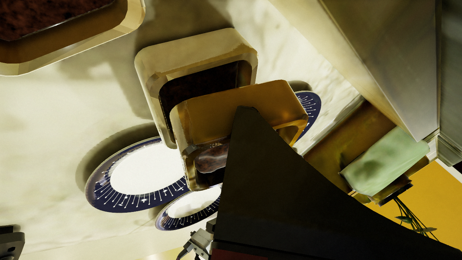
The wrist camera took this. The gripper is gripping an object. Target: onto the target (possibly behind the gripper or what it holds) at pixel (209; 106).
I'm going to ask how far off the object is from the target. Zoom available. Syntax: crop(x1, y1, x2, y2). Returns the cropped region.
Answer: crop(100, 0, 350, 250)
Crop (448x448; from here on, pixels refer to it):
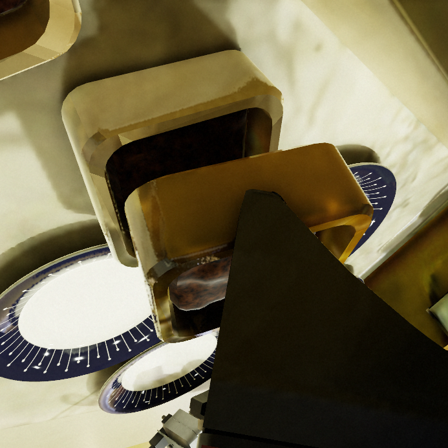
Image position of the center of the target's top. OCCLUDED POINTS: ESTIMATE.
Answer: [196, 190]
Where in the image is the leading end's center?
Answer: [228, 217]
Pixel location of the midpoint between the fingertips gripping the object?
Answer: [278, 211]
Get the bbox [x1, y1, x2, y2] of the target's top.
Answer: [77, 84, 289, 275]
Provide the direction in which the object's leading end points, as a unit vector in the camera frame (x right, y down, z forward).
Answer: [-0.34, -0.82, 0.46]
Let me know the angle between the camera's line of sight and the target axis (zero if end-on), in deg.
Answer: 50
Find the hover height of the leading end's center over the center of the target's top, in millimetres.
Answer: 16.2
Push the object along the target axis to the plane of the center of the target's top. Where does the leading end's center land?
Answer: [213, 195]
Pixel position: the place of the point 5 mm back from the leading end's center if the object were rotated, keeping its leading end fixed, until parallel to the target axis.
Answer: [233, 225]
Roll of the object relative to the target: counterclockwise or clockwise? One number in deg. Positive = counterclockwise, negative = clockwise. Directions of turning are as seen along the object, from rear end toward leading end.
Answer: 0
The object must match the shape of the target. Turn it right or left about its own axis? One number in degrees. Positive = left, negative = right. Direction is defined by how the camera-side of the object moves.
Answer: 0
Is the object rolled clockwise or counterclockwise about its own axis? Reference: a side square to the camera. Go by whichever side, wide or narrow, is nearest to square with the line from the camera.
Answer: Clockwise
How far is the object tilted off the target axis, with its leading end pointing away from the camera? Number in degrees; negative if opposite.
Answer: -5
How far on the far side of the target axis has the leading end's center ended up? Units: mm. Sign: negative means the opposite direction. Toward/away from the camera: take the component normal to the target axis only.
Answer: 9.9
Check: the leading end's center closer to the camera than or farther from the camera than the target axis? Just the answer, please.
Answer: Farther
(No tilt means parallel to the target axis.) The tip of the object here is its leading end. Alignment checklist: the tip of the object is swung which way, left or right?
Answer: right
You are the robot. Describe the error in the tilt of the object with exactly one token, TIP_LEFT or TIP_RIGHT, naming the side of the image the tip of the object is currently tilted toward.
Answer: TIP_RIGHT
